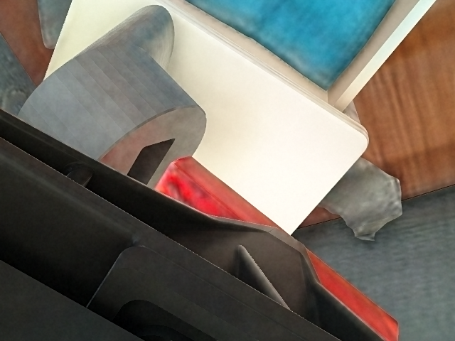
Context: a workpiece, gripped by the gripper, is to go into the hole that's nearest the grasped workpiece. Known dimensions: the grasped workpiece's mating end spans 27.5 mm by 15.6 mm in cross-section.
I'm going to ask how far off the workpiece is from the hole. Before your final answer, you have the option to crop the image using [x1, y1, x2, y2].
[90, 120, 240, 270]
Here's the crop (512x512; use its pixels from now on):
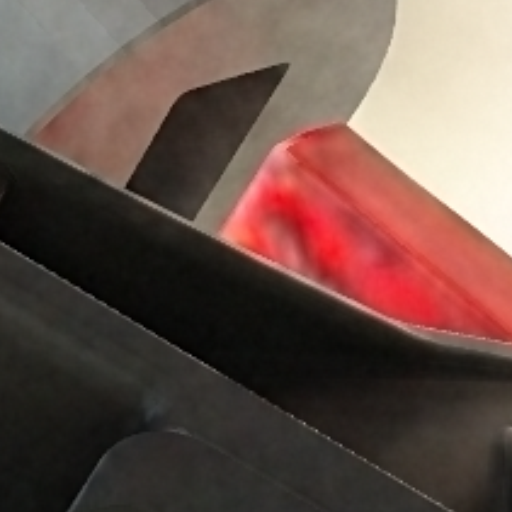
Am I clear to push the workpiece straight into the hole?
No. Tilt the workpiece's tail end 8 deg to the left and 4 deg toward the viewer, pivoting on its leading end. Roll it 12 deg anticlockwise, as seen from its tail end. Move the workpiece 2.5 mm away from the viewer. Then guide it straight in.
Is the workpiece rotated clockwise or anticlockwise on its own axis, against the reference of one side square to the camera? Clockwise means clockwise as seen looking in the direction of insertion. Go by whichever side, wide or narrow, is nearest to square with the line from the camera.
Anticlockwise
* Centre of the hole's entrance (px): (179, 174)
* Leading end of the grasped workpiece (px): (237, 234)
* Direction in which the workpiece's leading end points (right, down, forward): [-0.77, -0.61, 0.17]
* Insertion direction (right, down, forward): [-0.67, -0.70, 0.25]
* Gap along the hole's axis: 9.8 mm
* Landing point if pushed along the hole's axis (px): (176, 164)
